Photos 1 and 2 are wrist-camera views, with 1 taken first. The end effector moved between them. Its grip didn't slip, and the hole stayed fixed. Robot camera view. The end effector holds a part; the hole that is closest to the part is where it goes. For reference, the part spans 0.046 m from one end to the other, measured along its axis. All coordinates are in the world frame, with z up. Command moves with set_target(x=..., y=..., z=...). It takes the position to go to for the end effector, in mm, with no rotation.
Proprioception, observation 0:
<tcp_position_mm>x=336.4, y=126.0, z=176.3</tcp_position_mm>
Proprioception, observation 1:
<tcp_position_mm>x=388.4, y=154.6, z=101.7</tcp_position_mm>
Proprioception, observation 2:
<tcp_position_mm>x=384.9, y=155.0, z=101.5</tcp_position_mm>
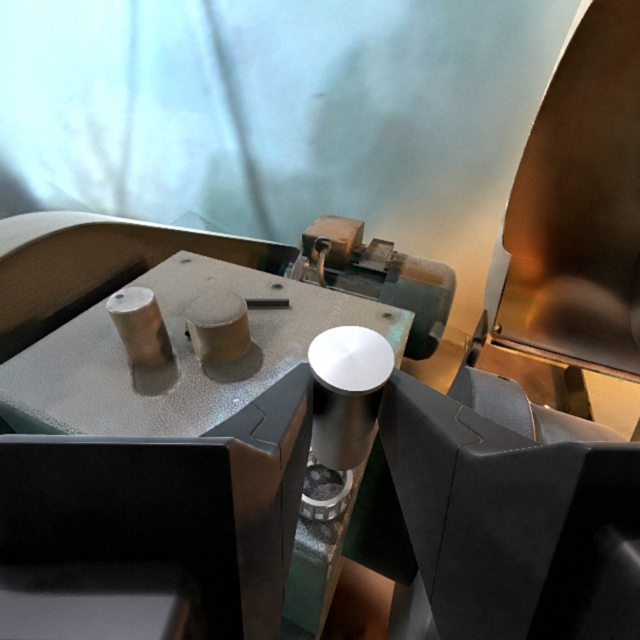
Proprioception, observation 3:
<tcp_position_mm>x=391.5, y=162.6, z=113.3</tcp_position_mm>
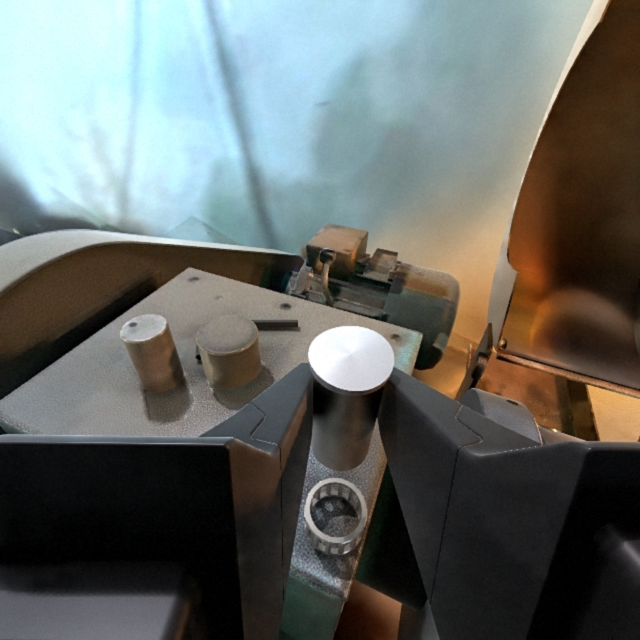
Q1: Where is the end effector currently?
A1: x=391.5, y=162.6, z=113.3
